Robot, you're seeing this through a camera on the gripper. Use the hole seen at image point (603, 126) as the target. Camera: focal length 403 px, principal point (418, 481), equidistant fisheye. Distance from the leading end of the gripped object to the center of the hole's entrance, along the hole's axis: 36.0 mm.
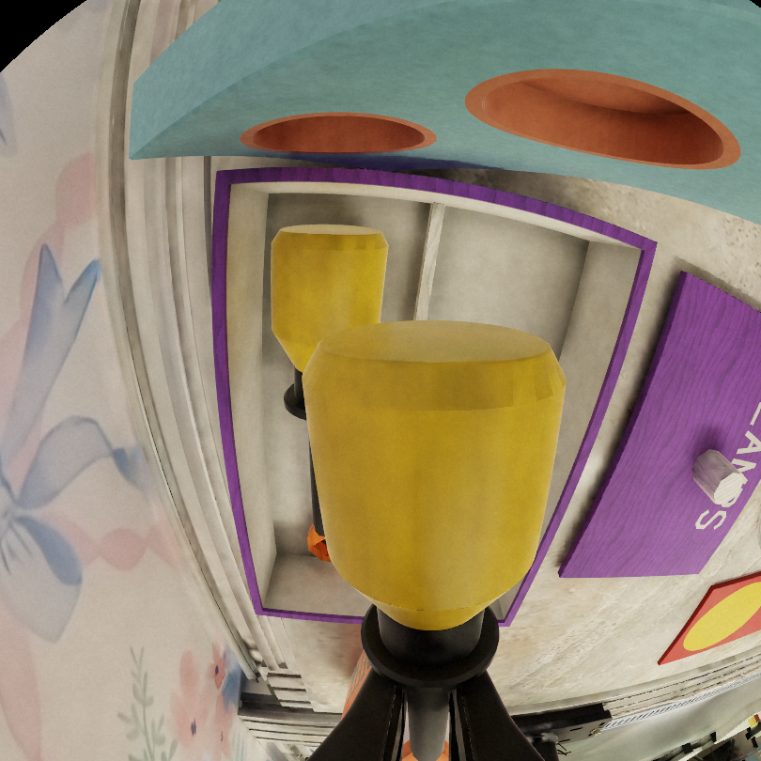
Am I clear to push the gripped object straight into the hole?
Not yet. Tilt the gripped object's back end 5 degrees left and 3 degrees away from the camera, pivoting on its leading end. Move the gripped object 20 mm right and 16 mm away from the camera. Then guide it straight in.

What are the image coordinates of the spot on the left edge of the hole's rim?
(482, 108)

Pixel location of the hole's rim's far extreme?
(586, 150)

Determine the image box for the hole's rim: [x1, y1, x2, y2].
[481, 77, 724, 164]

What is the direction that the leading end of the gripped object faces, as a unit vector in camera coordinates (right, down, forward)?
[-0.01, -0.86, -0.51]

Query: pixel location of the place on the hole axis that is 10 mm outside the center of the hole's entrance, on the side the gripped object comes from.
(597, 182)

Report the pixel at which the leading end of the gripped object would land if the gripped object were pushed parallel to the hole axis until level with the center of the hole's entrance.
(456, 70)
